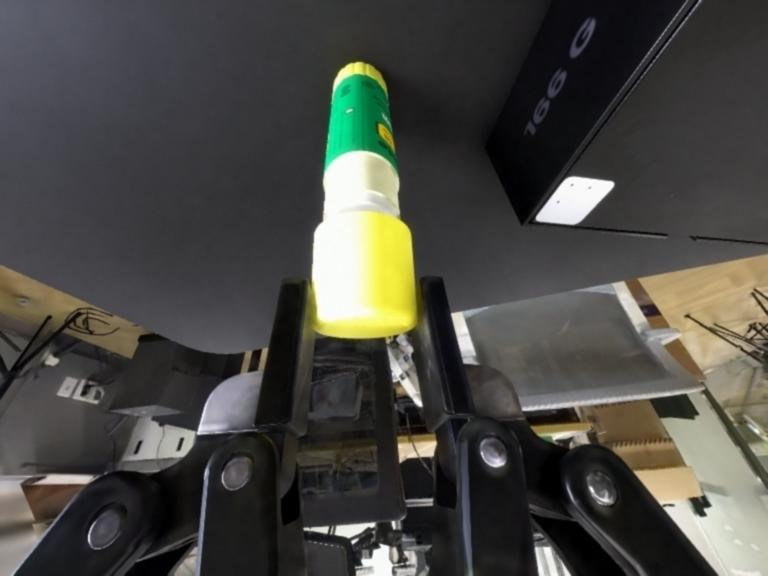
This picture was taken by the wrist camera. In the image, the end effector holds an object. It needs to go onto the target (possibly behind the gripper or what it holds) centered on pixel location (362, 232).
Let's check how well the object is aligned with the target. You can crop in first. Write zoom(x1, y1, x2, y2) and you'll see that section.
zoom(250, 110, 480, 340)
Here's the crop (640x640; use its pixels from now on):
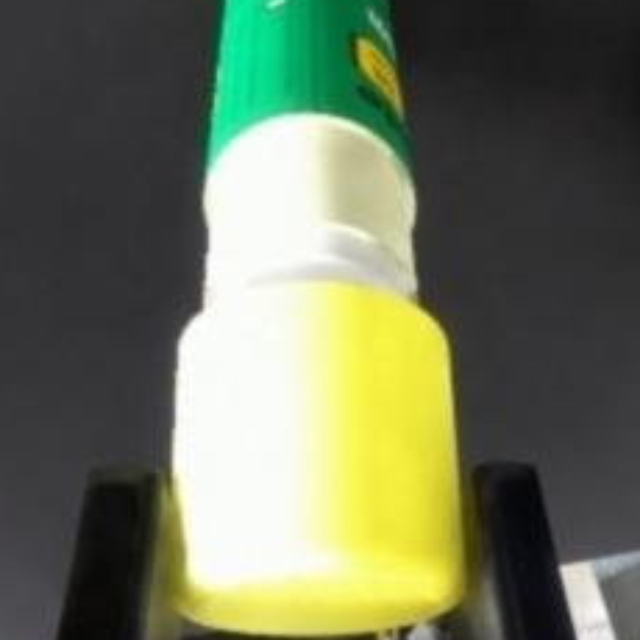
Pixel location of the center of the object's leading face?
[315, 361]
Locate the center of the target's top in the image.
[312, 339]
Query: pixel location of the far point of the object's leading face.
[316, 420]
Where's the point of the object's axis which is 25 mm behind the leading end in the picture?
[318, 569]
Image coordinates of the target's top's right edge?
[413, 339]
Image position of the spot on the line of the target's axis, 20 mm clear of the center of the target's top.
[314, 469]
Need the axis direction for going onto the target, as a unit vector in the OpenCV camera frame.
[-0.05, -0.82, 0.57]
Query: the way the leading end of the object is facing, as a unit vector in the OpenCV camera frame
[-0.04, -0.93, 0.36]
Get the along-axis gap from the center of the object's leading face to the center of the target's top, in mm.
6.3 mm
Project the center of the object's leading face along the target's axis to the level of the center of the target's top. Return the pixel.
[314, 322]
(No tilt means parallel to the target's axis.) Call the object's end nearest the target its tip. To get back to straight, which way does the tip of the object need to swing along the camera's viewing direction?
Away from the camera
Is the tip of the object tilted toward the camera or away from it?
toward
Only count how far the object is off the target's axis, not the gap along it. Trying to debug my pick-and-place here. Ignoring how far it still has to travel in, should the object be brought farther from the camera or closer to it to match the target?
Farther
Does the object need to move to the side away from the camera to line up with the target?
Yes
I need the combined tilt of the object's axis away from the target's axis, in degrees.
14°
